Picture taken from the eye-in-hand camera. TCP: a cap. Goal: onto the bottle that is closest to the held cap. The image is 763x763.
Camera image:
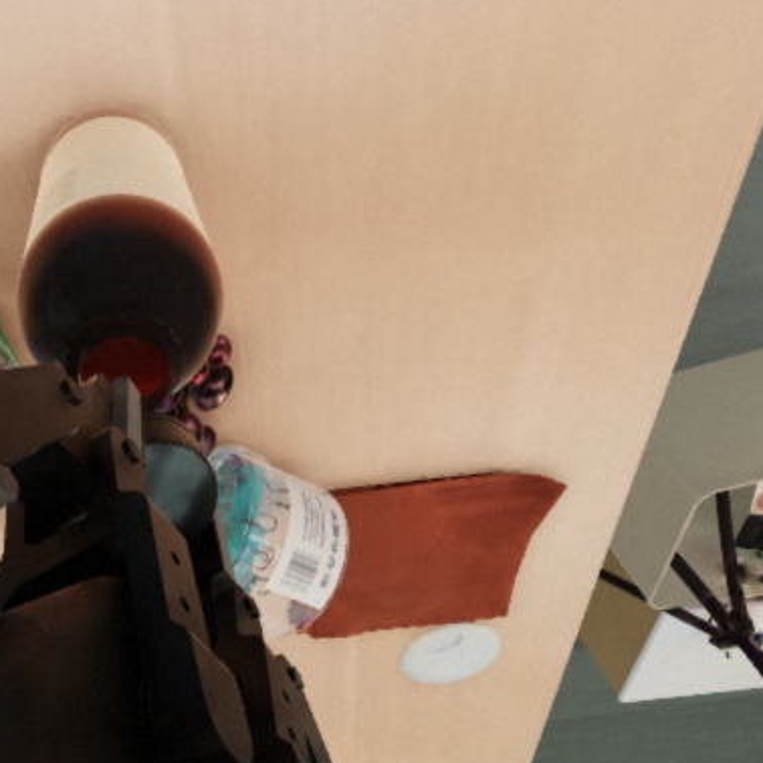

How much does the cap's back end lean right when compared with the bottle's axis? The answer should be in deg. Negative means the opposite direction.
7.0
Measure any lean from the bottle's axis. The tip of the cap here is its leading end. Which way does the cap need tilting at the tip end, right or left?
Right
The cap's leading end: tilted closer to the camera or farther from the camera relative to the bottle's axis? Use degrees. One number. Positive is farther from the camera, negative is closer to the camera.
12.9
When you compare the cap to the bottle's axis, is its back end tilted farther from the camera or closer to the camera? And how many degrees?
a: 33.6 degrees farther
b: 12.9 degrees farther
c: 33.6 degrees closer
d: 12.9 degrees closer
d
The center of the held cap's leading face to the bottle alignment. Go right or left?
Left
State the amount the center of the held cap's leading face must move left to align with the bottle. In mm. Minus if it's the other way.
3
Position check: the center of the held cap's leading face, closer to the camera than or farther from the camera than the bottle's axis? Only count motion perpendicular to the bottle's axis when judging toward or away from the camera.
Farther
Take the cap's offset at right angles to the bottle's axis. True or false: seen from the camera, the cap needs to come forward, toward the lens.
True
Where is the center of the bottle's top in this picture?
(124, 366)
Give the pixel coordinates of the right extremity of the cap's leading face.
(203, 461)
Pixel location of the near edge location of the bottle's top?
(120, 312)
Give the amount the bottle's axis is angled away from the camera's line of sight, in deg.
30.2 degrees
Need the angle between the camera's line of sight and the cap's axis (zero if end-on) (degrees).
26.8 degrees
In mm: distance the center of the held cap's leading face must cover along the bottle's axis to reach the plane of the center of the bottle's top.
31 mm
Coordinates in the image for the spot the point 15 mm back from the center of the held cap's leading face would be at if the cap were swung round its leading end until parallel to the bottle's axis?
(146, 509)
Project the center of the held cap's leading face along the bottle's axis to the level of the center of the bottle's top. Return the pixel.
(137, 402)
